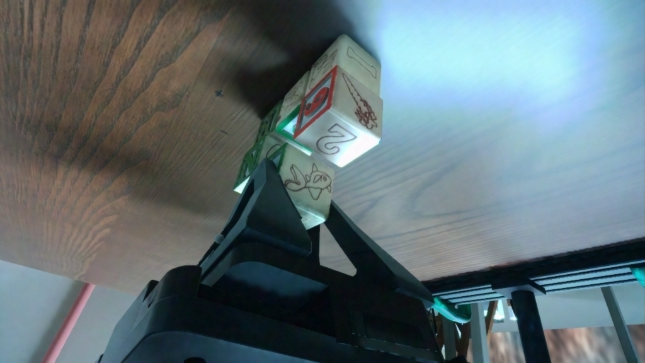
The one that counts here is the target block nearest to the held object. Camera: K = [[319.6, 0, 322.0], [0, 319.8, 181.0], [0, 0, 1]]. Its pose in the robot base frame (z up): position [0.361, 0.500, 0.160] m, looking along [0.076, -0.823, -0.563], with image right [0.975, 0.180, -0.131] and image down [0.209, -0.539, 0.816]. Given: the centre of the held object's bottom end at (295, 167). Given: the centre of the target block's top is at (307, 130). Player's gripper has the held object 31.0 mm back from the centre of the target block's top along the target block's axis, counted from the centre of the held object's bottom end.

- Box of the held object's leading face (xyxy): [257, 140, 335, 189]
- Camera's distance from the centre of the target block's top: 19.2 cm
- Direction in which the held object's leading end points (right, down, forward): [0.14, -0.82, 0.56]
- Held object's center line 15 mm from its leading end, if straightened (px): (290, 191)
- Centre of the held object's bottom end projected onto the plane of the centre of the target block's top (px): (305, 125)

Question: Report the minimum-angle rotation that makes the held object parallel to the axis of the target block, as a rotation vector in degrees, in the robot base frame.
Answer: [0, 0, 0]

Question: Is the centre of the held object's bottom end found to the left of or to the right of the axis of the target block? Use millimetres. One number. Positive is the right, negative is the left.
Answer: -2.1

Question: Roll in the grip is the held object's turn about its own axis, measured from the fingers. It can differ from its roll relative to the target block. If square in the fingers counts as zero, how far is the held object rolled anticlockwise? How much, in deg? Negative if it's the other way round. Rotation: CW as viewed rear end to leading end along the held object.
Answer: 0

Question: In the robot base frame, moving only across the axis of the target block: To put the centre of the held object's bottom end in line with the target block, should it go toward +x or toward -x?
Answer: +x

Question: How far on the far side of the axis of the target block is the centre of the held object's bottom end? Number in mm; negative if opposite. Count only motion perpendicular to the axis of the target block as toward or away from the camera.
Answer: -3.9

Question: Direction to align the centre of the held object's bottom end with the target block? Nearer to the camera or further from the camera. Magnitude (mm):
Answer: Further, 3.9 mm

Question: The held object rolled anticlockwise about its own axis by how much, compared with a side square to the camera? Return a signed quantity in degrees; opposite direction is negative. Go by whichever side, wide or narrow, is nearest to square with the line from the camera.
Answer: -27

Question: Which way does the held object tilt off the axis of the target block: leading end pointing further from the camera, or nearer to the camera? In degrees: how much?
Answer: 0°

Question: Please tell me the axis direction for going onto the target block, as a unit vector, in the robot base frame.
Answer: [0.00, 0.00, -1.00]
